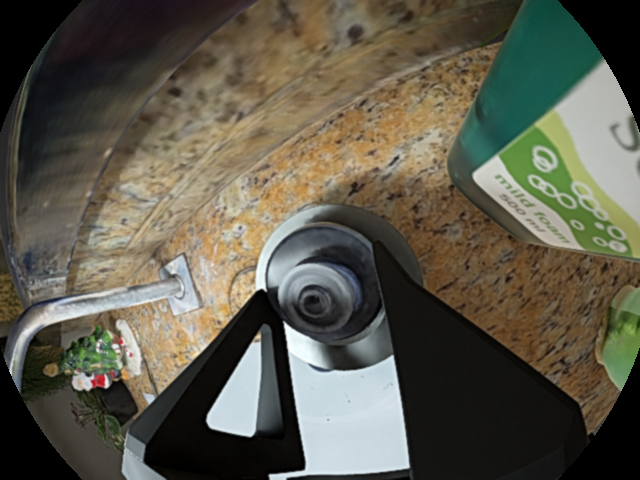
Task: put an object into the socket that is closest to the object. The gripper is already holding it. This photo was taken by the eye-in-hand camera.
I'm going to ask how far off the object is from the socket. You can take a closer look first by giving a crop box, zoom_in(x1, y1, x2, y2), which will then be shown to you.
zoom_in(230, 140, 460, 370)
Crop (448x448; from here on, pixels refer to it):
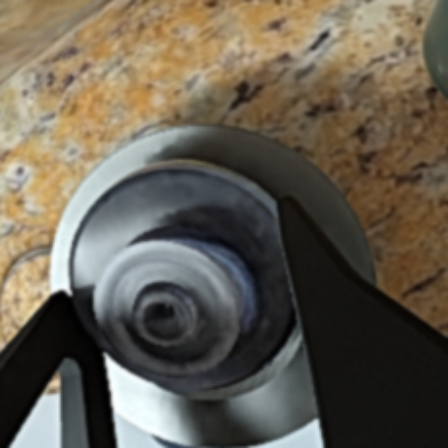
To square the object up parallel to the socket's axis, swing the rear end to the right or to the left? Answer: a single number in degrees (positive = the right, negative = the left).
-4
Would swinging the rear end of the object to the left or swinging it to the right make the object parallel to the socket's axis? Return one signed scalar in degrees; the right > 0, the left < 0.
-4
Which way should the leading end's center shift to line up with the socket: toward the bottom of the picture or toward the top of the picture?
down
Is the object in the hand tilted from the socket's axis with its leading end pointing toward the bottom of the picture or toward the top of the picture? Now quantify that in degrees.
up, 8°
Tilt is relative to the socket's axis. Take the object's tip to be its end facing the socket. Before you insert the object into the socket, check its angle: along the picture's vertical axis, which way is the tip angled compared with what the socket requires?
Up
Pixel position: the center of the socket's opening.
(197, 302)
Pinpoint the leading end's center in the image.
(185, 279)
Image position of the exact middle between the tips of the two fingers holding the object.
(175, 268)
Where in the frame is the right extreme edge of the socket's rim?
(308, 309)
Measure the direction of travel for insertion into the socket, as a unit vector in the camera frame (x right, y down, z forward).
[0.32, -0.04, 0.95]
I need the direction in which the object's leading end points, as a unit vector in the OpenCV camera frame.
[0.24, -0.19, 0.95]
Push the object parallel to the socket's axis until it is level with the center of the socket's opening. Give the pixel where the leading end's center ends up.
(196, 271)
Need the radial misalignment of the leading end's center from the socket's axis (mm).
7.1 mm
